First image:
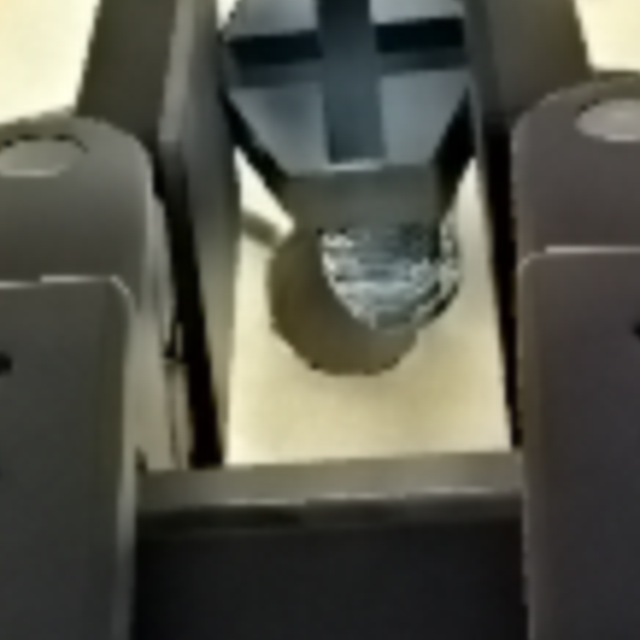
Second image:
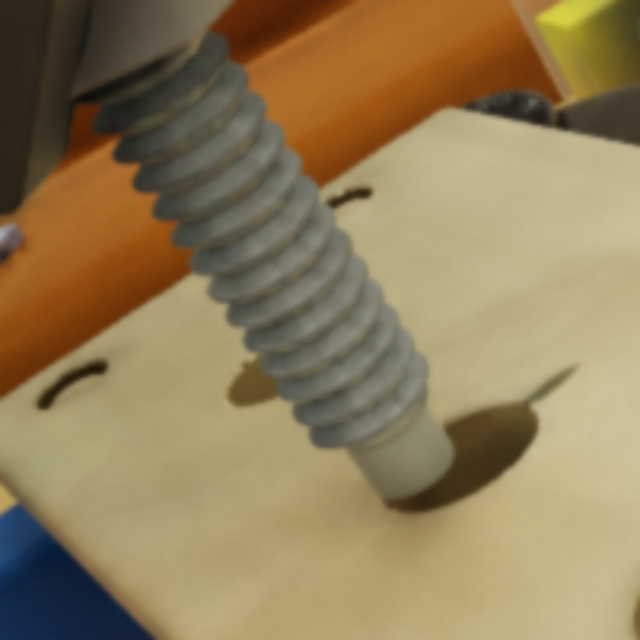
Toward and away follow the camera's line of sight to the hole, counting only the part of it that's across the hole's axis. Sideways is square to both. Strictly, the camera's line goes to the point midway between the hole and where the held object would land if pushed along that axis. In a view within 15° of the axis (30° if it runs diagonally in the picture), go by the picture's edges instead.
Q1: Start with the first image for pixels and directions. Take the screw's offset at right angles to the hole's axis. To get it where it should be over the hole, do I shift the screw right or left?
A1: left
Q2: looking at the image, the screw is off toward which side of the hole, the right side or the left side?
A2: the right side
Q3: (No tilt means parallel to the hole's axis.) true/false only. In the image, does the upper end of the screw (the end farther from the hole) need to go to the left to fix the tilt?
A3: true
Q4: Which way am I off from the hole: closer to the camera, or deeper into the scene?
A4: Closer to the camera.
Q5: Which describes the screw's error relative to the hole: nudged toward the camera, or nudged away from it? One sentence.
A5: It's nudged toward the camera.
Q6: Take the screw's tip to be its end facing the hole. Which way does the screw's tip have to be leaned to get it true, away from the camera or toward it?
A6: Away
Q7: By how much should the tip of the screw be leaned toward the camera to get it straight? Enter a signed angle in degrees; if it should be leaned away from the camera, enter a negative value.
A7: -2°
